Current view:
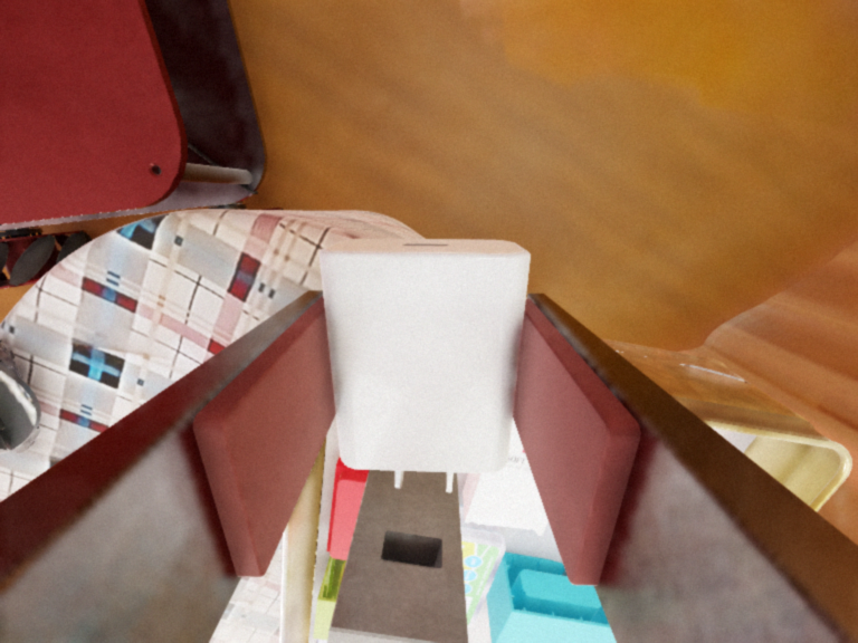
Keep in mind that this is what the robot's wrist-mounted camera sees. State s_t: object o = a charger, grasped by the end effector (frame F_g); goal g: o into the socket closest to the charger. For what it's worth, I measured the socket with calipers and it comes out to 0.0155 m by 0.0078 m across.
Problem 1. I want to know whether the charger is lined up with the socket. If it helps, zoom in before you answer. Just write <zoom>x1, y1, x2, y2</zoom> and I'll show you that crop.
<zoom>310, 243, 710, 643</zoom>
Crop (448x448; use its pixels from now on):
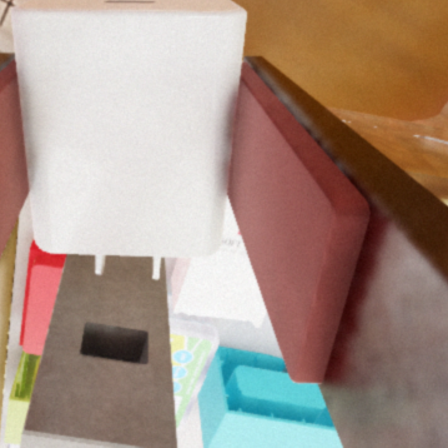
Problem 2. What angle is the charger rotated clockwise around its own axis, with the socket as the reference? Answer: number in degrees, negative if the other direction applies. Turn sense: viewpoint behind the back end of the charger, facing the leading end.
+3
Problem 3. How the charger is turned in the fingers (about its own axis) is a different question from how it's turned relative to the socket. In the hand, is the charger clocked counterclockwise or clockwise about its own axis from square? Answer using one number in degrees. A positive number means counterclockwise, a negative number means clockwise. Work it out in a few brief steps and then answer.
Across its leading end, its midline runs from (97, 270) to (159, 274)
Square in the fingers, that would run from (97, 271) to (159, 272)
So it's rolled about 3° clockwise
Final answer: -3
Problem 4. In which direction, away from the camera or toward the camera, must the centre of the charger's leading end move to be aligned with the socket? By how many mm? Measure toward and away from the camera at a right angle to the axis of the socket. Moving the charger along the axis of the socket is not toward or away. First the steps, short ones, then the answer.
Leading end at (128, 272), socket at (115, 342)
Gap along the axis ≈ 16.7 mm
Pushed straight in, it lands at (115, 323)
Its miss has a component of 18.1 px away from the camera
Scale that way ≈ 3.99 px/mm
Offset = 18.1 / 3.99 = 4.5 mm
Final answer: Toward, 4.5 mm
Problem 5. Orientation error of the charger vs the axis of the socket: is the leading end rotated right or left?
Right
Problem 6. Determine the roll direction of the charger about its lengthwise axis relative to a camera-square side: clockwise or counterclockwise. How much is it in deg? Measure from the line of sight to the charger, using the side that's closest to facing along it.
Clockwise, 5°
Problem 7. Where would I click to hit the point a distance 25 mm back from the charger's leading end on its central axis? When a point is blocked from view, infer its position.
(128, 178)
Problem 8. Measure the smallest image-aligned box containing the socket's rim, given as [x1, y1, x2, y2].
[79, 321, 148, 365]
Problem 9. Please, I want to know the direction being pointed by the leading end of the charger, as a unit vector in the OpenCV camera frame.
[-0.01, 0.94, 0.35]
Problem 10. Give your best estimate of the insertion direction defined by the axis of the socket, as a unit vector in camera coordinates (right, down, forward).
[-0.19, 0.92, 0.35]
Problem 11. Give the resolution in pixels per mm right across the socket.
4.3
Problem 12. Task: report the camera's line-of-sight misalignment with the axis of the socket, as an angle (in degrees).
36°
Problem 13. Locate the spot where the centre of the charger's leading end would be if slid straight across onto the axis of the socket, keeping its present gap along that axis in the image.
(128, 289)
